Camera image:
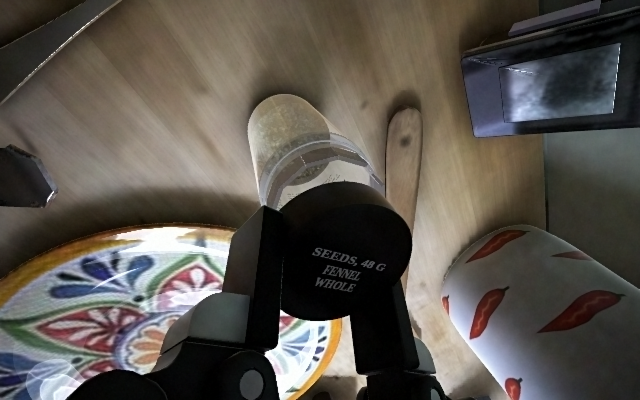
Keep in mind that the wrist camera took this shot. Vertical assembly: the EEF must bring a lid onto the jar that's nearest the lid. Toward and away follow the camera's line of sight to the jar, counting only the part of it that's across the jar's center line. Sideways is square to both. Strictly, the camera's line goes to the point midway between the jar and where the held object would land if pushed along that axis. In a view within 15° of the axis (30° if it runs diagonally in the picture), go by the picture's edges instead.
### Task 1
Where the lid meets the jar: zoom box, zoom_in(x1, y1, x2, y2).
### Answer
zoom_in(210, 110, 450, 350)
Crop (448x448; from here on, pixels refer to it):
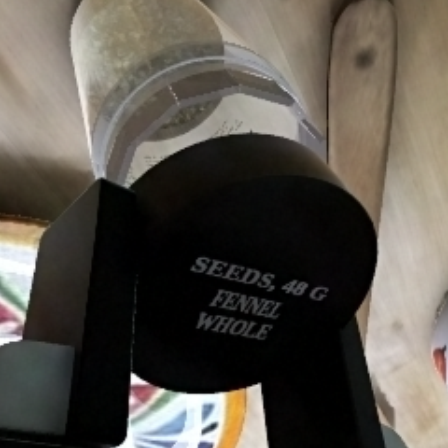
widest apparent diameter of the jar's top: 224 px
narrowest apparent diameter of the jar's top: 181 px
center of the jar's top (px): (225, 193)
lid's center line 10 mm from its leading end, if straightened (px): (242, 283)
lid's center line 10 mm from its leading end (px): (244, 285)
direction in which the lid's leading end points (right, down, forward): [-0.29, -0.51, 0.81]
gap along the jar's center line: 4.6 mm
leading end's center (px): (225, 247)
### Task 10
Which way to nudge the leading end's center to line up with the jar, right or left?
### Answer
right
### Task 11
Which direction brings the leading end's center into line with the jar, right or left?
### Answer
right
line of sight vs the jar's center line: 36°
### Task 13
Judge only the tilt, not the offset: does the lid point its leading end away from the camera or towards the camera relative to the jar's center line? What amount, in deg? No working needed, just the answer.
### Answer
towards, 3°
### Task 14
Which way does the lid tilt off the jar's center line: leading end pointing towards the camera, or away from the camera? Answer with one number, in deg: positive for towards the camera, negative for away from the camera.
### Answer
3
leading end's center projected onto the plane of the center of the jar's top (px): (218, 233)
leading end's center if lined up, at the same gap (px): (233, 206)
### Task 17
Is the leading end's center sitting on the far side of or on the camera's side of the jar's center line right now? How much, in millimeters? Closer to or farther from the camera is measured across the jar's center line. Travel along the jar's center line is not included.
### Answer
far side, 7.5 mm
